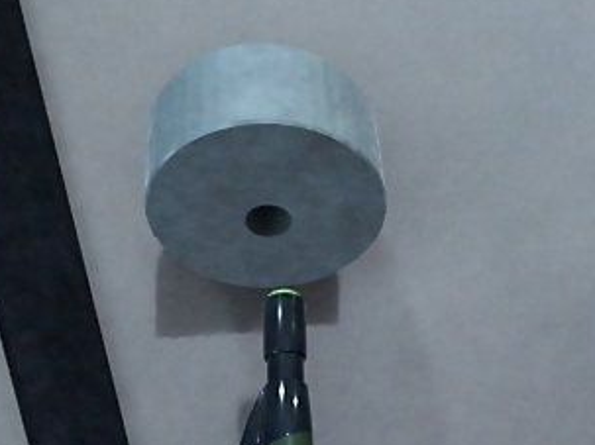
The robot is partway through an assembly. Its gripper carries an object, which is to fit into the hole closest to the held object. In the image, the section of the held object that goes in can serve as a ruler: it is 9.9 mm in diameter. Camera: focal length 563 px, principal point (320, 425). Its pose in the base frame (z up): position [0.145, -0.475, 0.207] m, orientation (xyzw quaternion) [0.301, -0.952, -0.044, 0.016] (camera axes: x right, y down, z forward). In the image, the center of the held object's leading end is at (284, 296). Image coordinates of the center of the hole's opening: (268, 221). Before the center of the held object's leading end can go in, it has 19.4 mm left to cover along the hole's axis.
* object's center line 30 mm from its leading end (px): (286, 419)
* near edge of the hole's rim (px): (267, 204)
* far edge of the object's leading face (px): (284, 304)
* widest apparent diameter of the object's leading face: 35 px
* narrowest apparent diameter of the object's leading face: 18 px
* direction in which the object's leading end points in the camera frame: [-0.04, -0.96, 0.29]
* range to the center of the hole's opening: 14.3 cm
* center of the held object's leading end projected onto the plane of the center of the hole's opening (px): (280, 227)
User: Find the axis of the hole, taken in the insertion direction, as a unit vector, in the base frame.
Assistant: [0.58, -0.70, -0.42]
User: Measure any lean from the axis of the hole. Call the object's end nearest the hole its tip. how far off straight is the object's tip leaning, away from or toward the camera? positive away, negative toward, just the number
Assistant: -3°
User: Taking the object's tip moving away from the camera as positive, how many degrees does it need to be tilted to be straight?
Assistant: 3°
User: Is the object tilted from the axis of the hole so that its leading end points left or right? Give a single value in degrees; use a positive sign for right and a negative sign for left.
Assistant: 2
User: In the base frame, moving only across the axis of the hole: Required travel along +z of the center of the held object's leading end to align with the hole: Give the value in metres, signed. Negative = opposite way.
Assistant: 0.002
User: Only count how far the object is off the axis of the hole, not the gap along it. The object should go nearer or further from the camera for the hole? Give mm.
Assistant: Nearer, 2 mm.
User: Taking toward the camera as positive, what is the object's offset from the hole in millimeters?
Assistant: -2 mm
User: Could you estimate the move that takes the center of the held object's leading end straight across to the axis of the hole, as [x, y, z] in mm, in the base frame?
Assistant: [2.6, 0.9, 2.1]
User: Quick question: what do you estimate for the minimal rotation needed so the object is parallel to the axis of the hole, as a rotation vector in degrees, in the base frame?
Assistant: [3, 1, 2]
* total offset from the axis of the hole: 0.003 m
